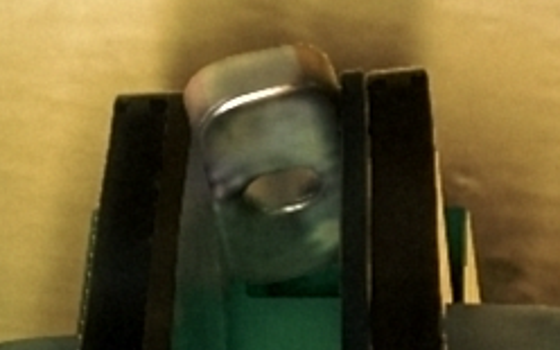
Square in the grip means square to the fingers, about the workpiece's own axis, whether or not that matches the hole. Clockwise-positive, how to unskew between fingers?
+12°
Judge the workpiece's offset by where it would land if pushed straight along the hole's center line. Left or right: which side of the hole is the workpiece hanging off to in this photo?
left
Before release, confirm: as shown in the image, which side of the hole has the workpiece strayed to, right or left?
Left
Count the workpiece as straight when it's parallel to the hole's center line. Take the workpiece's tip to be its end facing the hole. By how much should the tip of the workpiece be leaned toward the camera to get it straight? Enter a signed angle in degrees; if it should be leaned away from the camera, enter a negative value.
-4°
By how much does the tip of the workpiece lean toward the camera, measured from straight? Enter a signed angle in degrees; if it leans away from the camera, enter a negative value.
4°
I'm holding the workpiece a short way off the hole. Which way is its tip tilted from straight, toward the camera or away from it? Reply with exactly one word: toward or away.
toward
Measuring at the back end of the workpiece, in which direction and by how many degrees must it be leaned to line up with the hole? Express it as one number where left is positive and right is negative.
+2°
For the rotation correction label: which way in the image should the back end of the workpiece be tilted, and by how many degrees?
Left, 2°
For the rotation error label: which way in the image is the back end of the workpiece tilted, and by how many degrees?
Right, 2°
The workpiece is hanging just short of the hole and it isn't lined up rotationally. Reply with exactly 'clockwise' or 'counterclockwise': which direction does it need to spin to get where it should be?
clockwise
